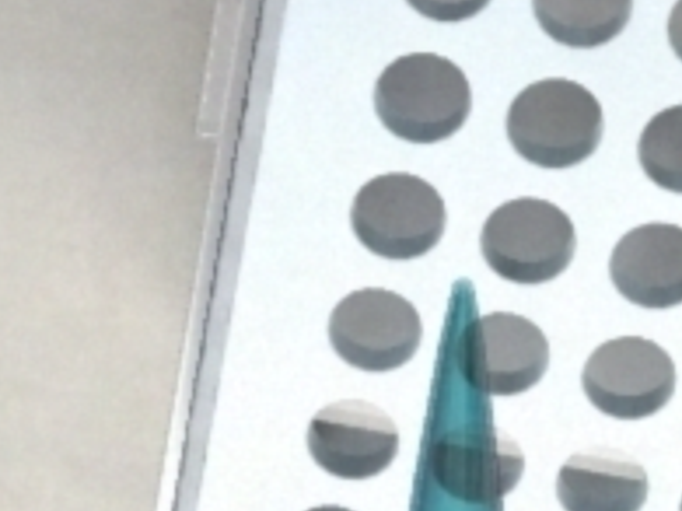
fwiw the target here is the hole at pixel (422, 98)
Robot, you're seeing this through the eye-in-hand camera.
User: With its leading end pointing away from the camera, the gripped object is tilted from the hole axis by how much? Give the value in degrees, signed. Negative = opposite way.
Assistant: -1
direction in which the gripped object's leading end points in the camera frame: [0.03, -0.47, 0.88]

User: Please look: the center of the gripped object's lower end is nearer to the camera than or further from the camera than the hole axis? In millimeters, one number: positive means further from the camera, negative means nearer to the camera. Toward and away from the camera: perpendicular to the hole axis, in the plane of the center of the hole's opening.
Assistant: -1

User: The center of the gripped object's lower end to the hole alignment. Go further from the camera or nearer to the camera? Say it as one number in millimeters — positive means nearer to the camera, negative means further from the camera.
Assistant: -1
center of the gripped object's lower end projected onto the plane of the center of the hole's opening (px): (479, 97)
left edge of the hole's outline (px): (374, 93)
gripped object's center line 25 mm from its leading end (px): (457, 478)
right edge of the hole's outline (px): (471, 103)
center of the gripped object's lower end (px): (463, 287)
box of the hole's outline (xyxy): [374, 53, 470, 141]
